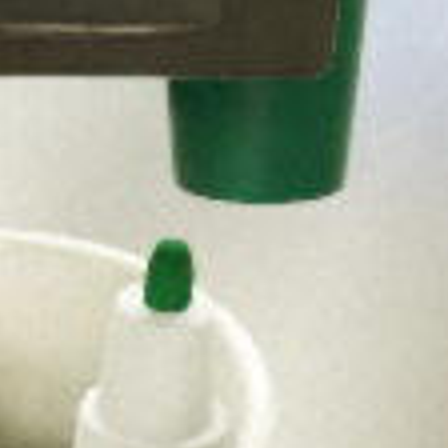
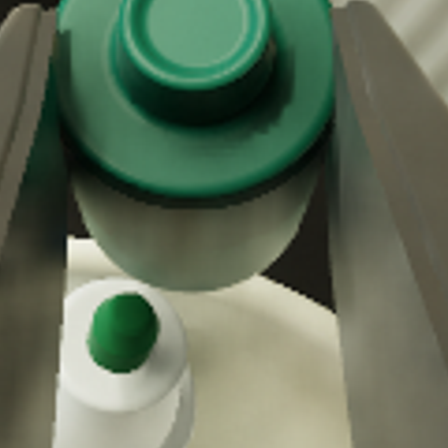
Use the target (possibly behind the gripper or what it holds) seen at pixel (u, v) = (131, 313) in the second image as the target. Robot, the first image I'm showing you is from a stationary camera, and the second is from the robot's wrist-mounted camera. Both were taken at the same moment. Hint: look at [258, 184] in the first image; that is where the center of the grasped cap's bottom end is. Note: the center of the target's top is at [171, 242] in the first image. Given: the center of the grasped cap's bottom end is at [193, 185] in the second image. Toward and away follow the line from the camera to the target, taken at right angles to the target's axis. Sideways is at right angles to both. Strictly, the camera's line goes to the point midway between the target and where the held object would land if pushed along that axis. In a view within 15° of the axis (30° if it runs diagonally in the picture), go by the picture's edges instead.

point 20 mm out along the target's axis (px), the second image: [175, 244]
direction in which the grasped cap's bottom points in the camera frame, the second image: [0.00, 0.42, 0.91]
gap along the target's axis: 7.1 mm
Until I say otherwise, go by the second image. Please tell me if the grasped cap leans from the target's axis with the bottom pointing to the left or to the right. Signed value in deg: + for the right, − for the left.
10.7
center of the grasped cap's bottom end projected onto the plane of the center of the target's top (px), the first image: [256, 249]
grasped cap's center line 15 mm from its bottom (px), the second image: [191, 106]
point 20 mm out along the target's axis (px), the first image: [169, 54]
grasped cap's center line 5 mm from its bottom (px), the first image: [260, 134]
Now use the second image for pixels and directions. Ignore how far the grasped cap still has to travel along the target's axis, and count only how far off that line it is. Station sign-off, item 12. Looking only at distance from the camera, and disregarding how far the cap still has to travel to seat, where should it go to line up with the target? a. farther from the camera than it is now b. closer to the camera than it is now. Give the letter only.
b
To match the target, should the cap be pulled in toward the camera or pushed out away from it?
Pulled in
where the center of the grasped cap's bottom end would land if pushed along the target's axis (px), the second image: [177, 211]
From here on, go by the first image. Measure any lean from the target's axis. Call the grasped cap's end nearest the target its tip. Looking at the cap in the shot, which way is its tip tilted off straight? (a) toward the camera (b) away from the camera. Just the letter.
a
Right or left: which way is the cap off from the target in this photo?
It's off to the right.
